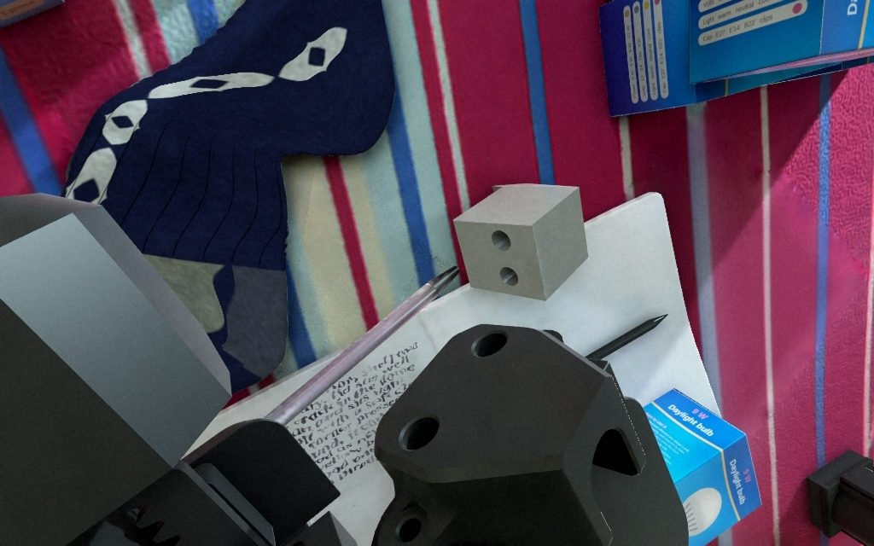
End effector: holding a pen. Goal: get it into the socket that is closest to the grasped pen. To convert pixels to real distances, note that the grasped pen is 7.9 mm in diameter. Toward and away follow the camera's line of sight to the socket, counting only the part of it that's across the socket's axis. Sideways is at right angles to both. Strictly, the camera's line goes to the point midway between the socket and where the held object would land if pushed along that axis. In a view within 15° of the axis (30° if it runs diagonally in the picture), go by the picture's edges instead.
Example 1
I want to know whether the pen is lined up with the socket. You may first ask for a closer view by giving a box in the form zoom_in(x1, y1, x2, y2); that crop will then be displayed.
zoom_in(410, 200, 550, 340)
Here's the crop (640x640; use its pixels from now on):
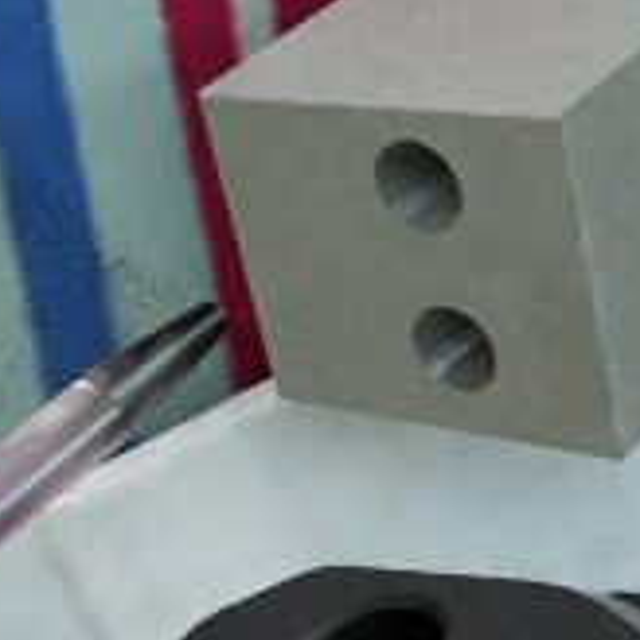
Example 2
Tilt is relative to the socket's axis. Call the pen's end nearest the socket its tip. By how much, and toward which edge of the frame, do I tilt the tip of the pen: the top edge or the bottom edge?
2° toward the bottom edge
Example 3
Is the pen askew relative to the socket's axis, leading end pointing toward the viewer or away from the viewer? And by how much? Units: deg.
11° toward
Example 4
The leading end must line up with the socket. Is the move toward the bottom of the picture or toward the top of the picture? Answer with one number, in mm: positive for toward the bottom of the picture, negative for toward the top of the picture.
2.4
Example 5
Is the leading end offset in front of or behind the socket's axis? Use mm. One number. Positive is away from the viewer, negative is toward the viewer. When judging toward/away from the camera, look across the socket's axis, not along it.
-4.9
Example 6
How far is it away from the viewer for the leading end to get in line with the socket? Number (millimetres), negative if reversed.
4.9
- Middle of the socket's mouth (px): (418, 187)
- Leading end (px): (222, 310)
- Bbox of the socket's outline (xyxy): [375, 139, 462, 233]
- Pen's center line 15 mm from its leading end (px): (115, 399)
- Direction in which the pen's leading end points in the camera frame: [0.70, -0.57, 0.42]
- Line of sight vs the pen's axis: 62°
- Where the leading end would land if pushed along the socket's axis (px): (429, 150)
